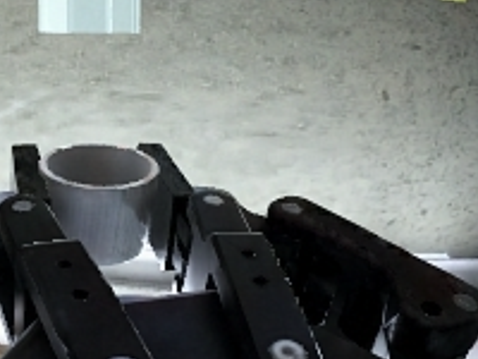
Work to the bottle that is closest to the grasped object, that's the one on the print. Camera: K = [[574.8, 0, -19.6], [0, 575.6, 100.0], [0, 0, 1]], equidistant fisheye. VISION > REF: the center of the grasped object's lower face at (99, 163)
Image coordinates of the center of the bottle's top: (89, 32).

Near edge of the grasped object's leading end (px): (98, 189)
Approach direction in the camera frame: [-0.01, -0.99, -0.14]
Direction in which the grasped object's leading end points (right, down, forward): [-0.01, -0.96, -0.29]
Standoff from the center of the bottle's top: 34.2 mm
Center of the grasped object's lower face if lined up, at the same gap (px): (86, 162)
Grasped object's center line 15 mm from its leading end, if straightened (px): (97, 216)
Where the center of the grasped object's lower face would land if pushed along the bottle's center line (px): (101, 32)
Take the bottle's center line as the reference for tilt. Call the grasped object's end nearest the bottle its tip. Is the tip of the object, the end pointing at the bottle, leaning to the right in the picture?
Yes
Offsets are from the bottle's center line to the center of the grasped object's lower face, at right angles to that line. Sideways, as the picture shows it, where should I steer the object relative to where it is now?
Further left
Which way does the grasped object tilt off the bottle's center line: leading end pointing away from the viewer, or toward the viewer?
Toward
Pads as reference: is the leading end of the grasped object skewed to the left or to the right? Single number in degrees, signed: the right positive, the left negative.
0
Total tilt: 9°
